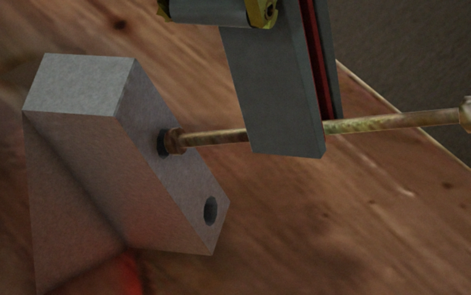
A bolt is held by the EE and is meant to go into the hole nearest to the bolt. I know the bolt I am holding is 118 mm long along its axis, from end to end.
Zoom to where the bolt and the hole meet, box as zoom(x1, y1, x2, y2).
zoom(120, 90, 240, 210)
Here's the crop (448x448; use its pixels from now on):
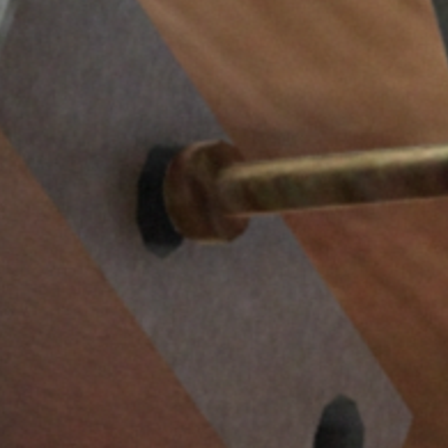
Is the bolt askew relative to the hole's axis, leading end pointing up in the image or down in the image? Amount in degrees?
Down, 8°
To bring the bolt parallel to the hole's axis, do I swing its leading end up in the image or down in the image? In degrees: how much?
Up, 8°
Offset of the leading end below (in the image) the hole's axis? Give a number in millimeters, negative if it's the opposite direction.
-0.4
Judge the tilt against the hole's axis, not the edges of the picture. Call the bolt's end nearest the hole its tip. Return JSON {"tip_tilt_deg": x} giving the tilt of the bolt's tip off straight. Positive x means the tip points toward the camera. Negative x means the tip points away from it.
{"tip_tilt_deg": -6}
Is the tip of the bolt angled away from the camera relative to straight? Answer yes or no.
yes
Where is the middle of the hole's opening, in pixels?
(165, 198)
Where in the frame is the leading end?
(186, 194)
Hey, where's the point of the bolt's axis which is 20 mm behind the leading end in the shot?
(383, 176)
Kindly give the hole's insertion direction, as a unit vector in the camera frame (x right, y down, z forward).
[-0.90, -0.07, 0.44]
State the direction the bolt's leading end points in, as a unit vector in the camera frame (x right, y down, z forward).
[-0.84, 0.07, 0.53]
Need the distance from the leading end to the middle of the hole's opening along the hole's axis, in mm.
1.9 mm
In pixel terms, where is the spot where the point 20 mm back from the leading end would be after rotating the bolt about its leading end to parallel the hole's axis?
(396, 210)
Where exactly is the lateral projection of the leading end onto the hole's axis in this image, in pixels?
(185, 199)
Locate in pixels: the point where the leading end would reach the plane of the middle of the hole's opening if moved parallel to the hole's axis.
(166, 193)
